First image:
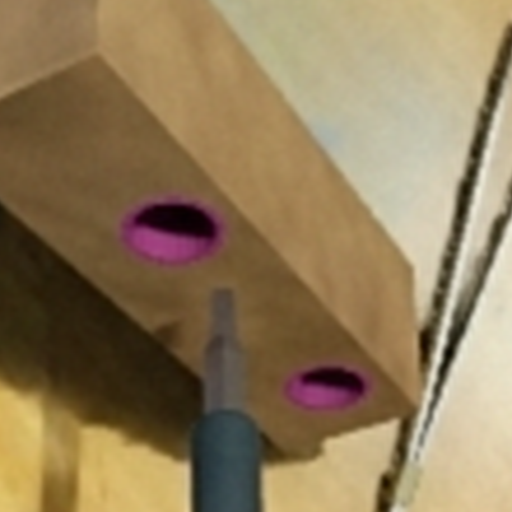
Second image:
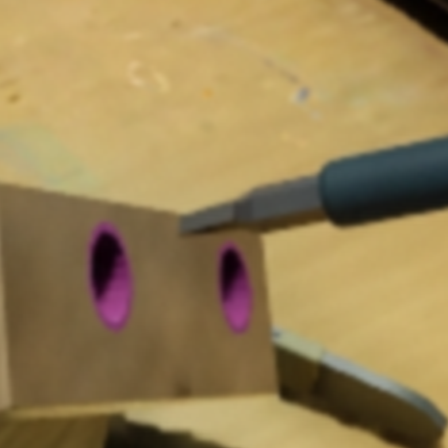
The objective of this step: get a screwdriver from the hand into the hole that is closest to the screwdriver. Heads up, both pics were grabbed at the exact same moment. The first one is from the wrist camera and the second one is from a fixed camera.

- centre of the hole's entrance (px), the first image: (172, 232)
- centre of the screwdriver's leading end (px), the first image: (222, 289)
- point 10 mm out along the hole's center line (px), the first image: (172, 310)
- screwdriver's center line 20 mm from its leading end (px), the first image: (225, 448)
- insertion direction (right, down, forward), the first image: [-0.01, -0.93, 0.37]
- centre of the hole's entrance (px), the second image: (110, 276)
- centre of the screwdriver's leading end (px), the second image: (179, 226)
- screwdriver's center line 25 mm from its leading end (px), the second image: (397, 182)
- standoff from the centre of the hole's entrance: 7.3 mm
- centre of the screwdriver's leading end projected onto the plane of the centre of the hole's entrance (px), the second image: (117, 234)
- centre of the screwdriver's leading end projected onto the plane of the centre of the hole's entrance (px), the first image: (222, 232)

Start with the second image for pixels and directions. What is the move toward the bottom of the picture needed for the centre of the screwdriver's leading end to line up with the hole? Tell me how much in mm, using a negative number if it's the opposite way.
4.2

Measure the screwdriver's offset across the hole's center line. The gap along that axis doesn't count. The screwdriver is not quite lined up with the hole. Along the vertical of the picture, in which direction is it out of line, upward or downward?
Upward

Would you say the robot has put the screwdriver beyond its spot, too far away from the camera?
Yes

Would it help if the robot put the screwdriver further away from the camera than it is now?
No

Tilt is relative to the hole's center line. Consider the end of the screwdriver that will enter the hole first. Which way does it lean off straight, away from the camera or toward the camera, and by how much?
Away from the camera, 3°

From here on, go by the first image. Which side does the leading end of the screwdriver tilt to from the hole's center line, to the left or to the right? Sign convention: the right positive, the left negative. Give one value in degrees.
0
